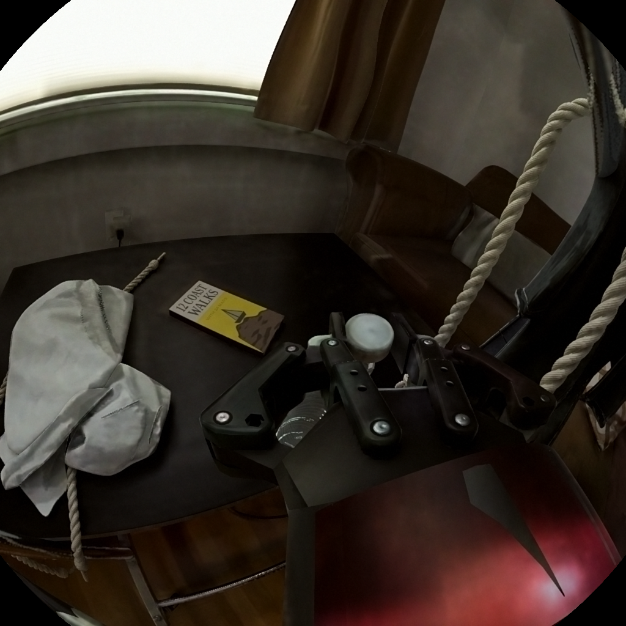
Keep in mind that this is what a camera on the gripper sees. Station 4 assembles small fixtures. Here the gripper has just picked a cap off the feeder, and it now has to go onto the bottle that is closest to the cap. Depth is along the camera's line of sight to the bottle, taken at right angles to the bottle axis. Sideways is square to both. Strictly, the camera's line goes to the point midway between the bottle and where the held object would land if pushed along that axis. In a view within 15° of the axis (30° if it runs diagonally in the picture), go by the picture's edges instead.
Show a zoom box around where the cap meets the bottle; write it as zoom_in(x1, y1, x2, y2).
zoom_in(310, 300, 410, 400)
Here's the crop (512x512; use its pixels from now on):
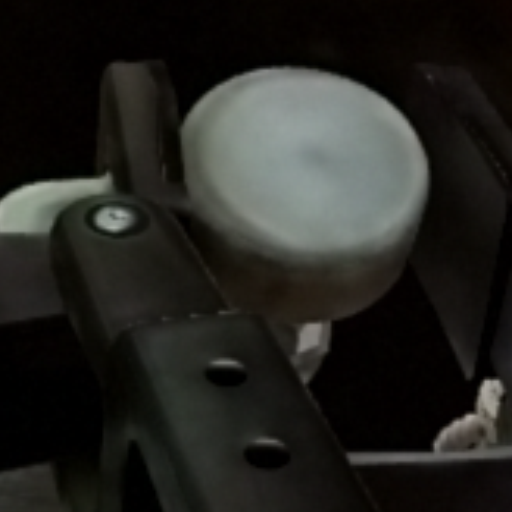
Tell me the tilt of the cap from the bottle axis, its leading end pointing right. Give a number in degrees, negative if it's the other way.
+11
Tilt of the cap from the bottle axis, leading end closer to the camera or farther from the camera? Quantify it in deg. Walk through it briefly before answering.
Leading end at (289, 221)
10 mm back along its center line: (301, 167)
If it were straight, that would be at (323, 163)
The difference has a component of 11.6 px closer to the camera
At about 5.49 px/mm, that's 11.6 / 5.49 = 2.1 mm
Its upper end leans asin(2.1 / 10) = 12° that way, so its leading end points farther from the camera
Final answer: 12° farther
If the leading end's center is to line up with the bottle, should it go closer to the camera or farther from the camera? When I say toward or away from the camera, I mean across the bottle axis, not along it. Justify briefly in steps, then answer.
Leading end at (289, 221), bottle at (252, 296)
Gap along the axis ≈ 18.8 mm
Pushed straight on, it lands at (231, 317)
Its miss has a component of 28.8 px closer to the camera
Scale that way ≈ 5.48 px/mm
Offset = 28.8 / 5.48 = 5.3 mm
Final answer: Farther
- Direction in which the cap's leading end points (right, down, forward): [0.01, 0.69, 0.73]
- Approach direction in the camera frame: [-0.26, 0.72, 0.64]
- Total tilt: 16°
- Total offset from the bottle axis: 5.3 mm
